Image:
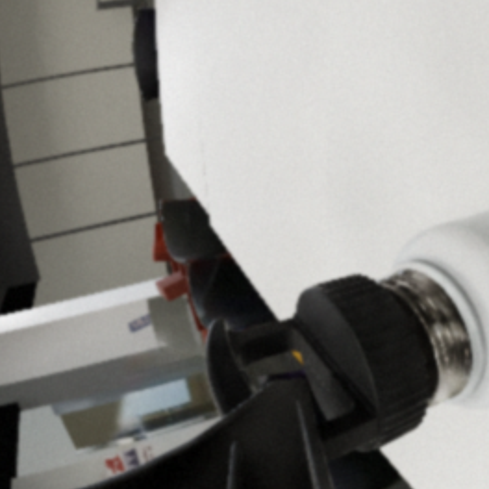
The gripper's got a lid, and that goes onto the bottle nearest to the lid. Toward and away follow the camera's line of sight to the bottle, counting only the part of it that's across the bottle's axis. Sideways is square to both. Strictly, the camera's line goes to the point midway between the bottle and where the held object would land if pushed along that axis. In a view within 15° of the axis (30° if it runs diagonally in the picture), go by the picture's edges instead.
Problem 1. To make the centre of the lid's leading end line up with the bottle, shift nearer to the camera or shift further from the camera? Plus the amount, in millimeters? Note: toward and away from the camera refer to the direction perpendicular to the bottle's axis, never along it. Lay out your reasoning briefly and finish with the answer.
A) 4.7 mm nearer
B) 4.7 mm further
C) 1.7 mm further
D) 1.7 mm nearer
Leading end at (377, 354), bottle at (393, 348)
Gap along the axis ≈ 10.7 mm
Pushed straight on, it lands at (398, 345)
Its miss has a component of 5.6 px nearer to the camera
Scale that way ≈ 1.2 px/mm
Offset = 5.6 / 1.2 = 4.7 mm
Final answer: B

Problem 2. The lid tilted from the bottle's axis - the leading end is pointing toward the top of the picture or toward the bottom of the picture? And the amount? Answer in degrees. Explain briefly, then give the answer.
Leading end at (377, 354)
50 mm back along its center line: (261, 396)
If it were straight, that would be at (263, 399)
The difference has a component of 3.8 px toward the top of the picture
At about 2.7 px/mm, that's 3.8 / 2.7 = 1.4 mm
Its rear end leans asin(1.4 / 50) = 2° that way, so its leading end points toward the bottom of the picture
Final answer: down, 2°

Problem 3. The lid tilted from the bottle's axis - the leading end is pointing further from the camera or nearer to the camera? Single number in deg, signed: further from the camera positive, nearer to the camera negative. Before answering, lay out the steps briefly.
If it were straight, the lid would be seen about 62° from end-on
It's seen about 65° from end-on
Its rear end leans 65 - 62 = 3° further from the camera, so its leading end points nearer to the camera
Final answer: -3
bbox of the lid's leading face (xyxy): [337, 274, 429, 430]
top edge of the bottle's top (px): (366, 286)
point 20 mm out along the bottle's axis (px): (354, 365)
